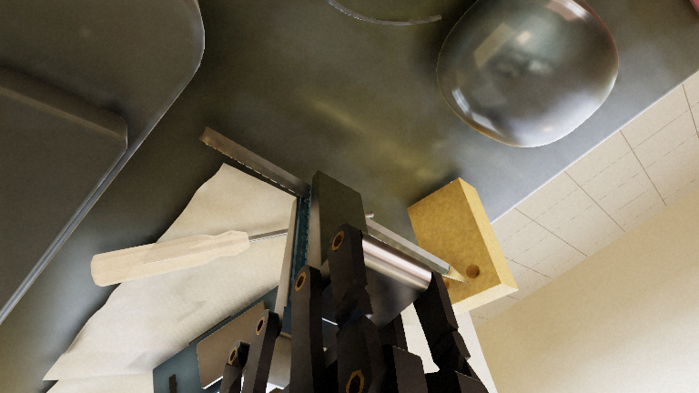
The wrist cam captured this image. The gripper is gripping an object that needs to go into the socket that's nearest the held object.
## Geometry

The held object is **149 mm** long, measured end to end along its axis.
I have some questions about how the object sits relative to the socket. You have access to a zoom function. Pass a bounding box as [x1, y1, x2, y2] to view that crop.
[410, 220, 510, 320]
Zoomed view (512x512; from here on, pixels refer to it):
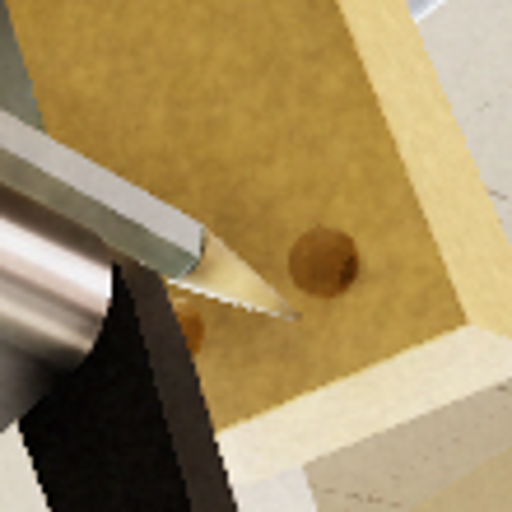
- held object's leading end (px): (297, 318)
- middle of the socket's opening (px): (323, 262)
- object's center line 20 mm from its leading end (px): (151, 236)
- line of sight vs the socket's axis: 28°
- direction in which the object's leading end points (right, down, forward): [0.82, 0.47, 0.33]
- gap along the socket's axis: 5 mm
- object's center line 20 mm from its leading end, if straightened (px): (200, 284)
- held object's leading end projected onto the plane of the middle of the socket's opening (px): (318, 325)

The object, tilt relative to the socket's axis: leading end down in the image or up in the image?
down

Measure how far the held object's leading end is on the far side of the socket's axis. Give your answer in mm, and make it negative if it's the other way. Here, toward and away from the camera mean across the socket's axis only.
-2

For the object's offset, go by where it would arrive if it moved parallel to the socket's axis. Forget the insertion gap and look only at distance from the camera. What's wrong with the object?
Too close to the camera.

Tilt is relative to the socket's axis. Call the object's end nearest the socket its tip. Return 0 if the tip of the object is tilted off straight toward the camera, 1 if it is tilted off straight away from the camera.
0

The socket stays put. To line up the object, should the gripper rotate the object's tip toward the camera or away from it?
Rotate the tip 23° away from the camera.
